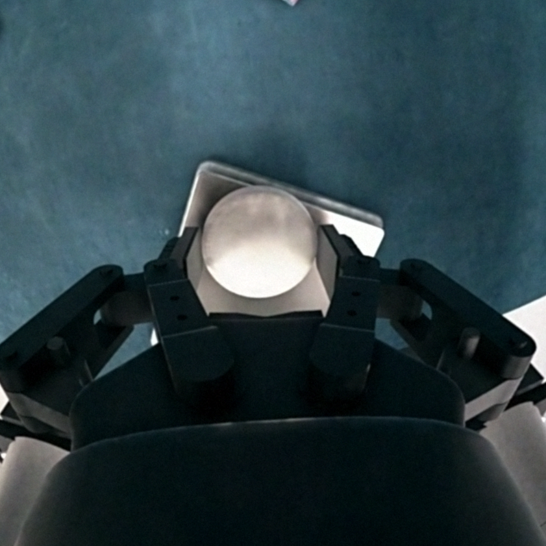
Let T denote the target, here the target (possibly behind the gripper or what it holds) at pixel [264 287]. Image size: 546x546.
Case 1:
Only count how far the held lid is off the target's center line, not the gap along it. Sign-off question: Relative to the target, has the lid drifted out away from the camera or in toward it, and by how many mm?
In toward the camera, 28.4 mm

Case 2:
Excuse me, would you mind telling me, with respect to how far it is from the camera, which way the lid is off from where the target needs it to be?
Too near the camera

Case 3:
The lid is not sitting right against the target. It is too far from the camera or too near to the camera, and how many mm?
Too near to the camera, by 28.4 mm.
